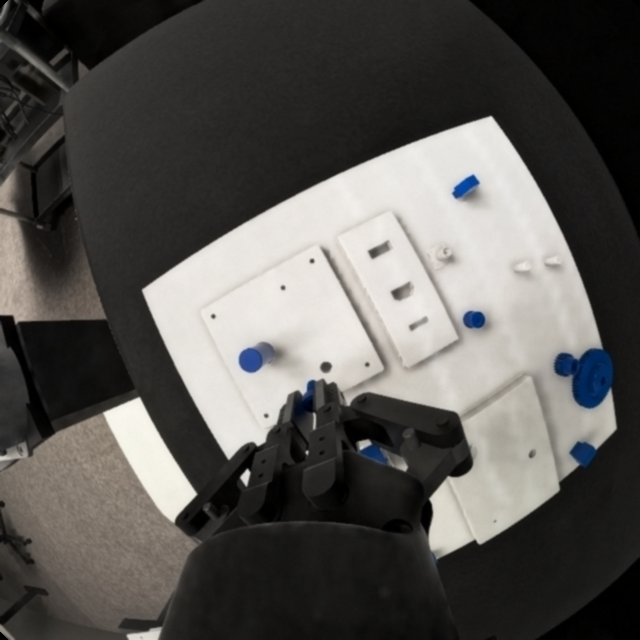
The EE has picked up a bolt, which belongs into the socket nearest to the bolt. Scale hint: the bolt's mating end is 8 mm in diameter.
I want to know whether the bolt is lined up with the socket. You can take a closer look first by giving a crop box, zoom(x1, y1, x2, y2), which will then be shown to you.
zoom(270, 330, 370, 430)
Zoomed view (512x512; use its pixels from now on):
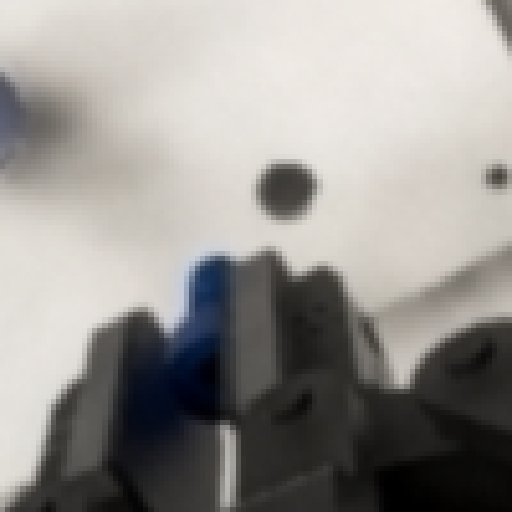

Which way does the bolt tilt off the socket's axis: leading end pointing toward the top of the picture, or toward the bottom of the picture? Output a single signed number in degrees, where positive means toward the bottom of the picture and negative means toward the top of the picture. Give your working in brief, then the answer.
Leading end at (219, 280)
20 mm back along its center line: (219, 349)
If it were straight, that would be at (209, 317)
The difference has a component of 32.6 px toward the bottom of the picture
At about 7.77 px/mm, that's 32.6 / 7.77 = 4.2 mm
Its back end leans asin(4.2 / 20) = 12° that way, so its leading end points toward the top of the picture
Answer: -12

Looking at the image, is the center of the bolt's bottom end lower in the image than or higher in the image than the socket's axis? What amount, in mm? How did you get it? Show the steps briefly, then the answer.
Leading end at (219, 280), socket at (288, 191)
Gap along the axis ≈ 24.9 mm
Pushed straight in, it lands at (230, 244)
Its miss has a component of 52.8 px toward the bottom of the picture
Scale that way ≈ 6.51 px/mm
Offset = 52.8 / 6.51 = 8.1 mm
Answer: lower, 8.1 mm

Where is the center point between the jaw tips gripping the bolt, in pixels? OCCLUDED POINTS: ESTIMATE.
(221, 376)

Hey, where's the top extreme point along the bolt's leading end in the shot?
(219, 253)

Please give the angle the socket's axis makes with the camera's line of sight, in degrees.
10°

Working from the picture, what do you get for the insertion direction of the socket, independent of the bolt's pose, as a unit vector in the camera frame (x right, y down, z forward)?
[0.04, -0.02, 1.00]

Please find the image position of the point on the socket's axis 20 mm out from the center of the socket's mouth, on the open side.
(284, 216)

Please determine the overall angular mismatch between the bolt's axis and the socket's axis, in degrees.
13°
